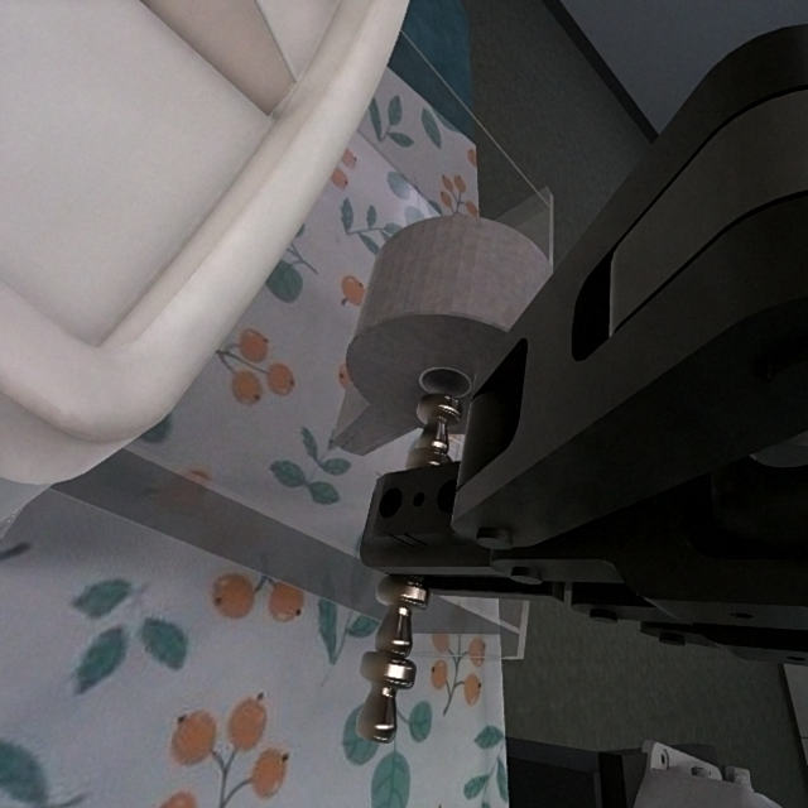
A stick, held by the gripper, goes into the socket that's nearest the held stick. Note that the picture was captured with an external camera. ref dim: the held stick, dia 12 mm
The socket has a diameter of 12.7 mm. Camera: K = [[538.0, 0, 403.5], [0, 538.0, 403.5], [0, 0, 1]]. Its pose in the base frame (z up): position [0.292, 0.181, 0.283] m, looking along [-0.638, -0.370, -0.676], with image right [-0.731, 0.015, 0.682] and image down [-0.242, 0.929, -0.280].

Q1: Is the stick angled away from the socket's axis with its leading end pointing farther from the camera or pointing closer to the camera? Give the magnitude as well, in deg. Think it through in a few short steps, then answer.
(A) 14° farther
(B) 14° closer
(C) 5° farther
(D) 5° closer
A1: If it were straight, the stick would be seen about 57° from end-on
It's seen about 62° from end-on
Its tail end leans 62 - 57 = 5° farther from the camera, so its leading end points closer to the camera
=> D
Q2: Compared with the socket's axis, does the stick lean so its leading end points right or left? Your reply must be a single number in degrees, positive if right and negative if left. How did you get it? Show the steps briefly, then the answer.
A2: Leading end at [441, 401]
50 mm back along its center line: [403, 593]
If it were straight, that would be at [409, 591]
The difference has a component of 5.8 px left
At about 4.52 px/mm, that's 5.8 / 4.52 = 1.3 mm
Its tail end leans asin(1.3 / 50) = 1° that way, so its leading end points right
=> 1
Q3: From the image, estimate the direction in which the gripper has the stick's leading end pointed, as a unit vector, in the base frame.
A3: [-0.23, -0.97, 0.07]
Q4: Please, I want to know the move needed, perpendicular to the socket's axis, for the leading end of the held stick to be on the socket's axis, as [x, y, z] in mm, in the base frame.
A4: [2.6, -0.7, 3.2]
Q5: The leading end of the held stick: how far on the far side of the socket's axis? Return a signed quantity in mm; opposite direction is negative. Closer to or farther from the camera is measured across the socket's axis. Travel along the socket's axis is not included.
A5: 4.2
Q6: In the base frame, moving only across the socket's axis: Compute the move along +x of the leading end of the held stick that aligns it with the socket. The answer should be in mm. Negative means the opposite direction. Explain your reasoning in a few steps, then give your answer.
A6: Move right ≈ 0.1 mm, along [-0.72, 0.20, 0.67]
Move farther from the camera ≈ -4.2 mm, along [-0.65, 0.18, -0.74]
x: 0.1 × -0.72 + -4.2 × -0.65 = 2.7 mm
=> 2.7
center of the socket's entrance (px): [445, 383]
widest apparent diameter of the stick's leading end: 45 px
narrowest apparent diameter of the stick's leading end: 21 px
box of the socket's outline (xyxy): [421, 368, 469, 396]
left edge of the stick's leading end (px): [419, 397]
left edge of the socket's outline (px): [421, 379]
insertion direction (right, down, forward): [0.18, -0.83, 0.53]
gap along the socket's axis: 3.2 mm
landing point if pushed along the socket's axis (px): [443, 392]
